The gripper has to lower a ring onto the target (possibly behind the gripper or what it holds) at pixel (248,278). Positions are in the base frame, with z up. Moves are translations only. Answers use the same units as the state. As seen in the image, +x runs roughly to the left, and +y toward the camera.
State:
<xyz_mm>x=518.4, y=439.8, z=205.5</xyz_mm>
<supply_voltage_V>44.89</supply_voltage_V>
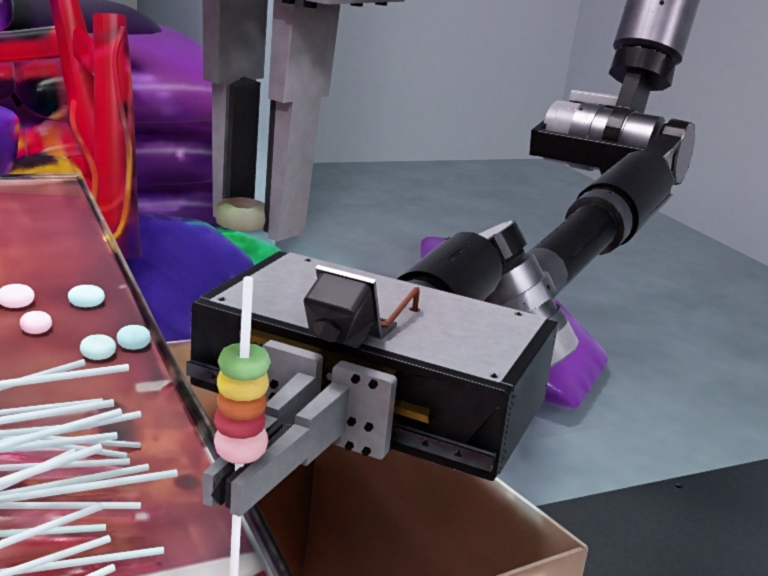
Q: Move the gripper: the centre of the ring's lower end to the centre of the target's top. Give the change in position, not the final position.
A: x=-3.3, y=3.3, z=-17.3
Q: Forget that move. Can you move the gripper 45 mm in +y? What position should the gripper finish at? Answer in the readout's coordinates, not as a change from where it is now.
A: x=518.4, y=484.8, z=205.5
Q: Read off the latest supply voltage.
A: 44.89 V
